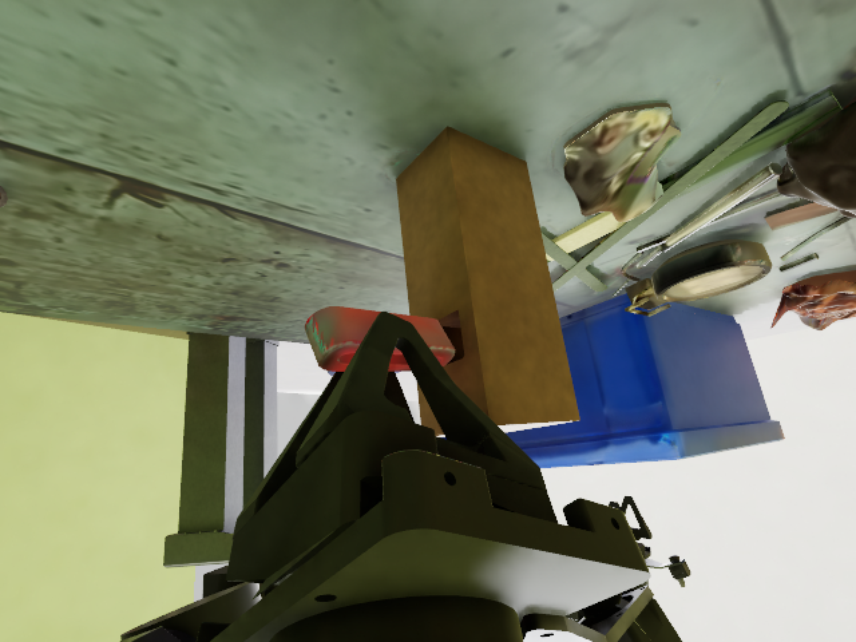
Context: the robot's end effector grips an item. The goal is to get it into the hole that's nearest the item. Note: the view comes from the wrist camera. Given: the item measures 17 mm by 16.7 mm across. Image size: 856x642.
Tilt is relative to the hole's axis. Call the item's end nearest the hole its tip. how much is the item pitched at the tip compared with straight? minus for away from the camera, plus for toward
-9°
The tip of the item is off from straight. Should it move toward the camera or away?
toward
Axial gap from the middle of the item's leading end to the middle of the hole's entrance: 0.0015 m
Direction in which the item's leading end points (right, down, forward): [0.70, 0.08, 0.71]
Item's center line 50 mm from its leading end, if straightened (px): (340, 338)
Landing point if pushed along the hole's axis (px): (445, 346)
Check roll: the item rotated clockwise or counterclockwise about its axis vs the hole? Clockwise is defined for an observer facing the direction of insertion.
Counterclockwise
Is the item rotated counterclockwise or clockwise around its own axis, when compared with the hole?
Counterclockwise
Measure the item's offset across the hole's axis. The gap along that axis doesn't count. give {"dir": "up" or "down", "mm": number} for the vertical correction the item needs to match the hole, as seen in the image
{"dir": "up", "mm": 2.8}
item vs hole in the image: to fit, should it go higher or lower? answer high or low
high
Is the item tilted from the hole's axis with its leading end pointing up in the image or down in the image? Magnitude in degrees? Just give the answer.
0°
